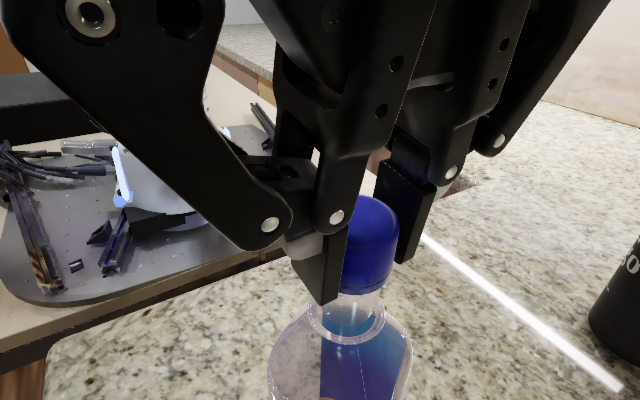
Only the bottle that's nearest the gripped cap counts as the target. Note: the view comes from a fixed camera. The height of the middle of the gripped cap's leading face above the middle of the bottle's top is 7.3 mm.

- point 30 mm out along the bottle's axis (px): (355, 214)
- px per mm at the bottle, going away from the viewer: 1.8
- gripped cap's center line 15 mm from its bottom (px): (354, 234)
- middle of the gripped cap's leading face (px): (351, 262)
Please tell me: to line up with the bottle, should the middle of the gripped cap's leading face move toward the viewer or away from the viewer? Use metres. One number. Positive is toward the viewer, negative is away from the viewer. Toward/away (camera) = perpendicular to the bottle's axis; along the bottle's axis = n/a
0.0003
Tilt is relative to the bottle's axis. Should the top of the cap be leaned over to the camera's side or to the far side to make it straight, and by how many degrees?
To the far side, 5 degrees.
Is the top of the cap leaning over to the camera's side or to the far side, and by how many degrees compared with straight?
To the camera's side, 5 degrees.
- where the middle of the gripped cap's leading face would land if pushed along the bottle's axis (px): (350, 276)
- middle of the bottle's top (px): (349, 276)
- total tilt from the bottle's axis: 5 degrees
